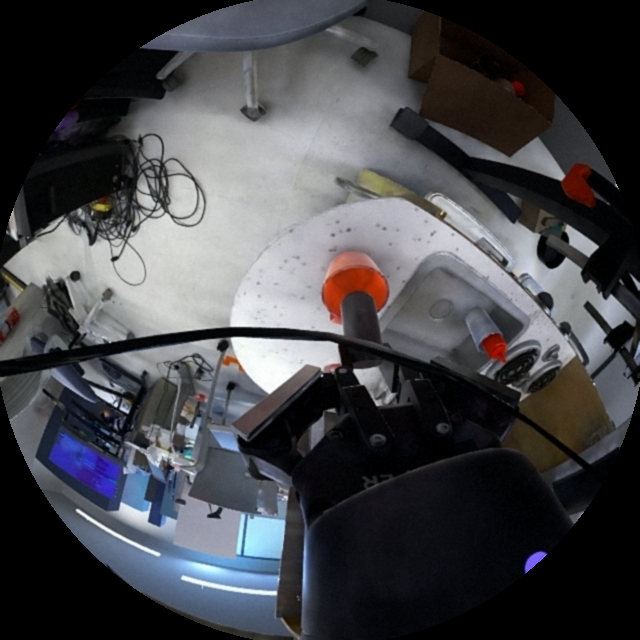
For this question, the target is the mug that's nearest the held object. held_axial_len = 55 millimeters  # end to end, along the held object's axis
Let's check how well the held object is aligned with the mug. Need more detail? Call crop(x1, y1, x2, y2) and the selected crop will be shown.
crop(270, 260, 430, 420)
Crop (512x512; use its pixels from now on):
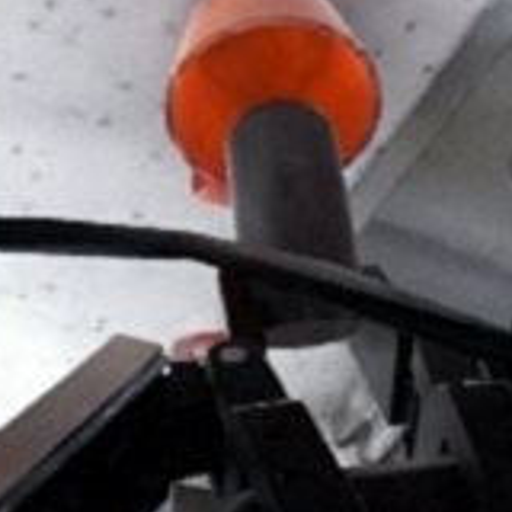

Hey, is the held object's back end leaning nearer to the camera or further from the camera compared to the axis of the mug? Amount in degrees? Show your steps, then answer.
If it were straight, the held object would be seen about 38° from end-on
It's seen about 59° from end-on
Its back end leans 59 - 38 = 21° further from the camera, so its leading end points nearer to the camera
=> 21 deg further

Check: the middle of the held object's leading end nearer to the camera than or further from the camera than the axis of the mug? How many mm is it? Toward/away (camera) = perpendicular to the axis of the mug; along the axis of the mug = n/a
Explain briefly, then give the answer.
Leading end at [278, 125], mug at [274, 114]
Gap along the axis ≈ 4.6 mm
Pushed straight in, it lands at [277, 114]
Its miss has a component of 0.9 px further from the camera
Scale that way ≈ 3.09 px/mm
Offset = 0.9 / 3.09 = 0.3 mm
=> 0.3 mm further
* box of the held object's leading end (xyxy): [230, 97, 326, 150]
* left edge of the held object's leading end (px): [230, 132]
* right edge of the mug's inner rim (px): [375, 100]
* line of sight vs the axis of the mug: 37 deg
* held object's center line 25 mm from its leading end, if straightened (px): [287, 192]
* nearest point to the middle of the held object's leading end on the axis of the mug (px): [276, 124]
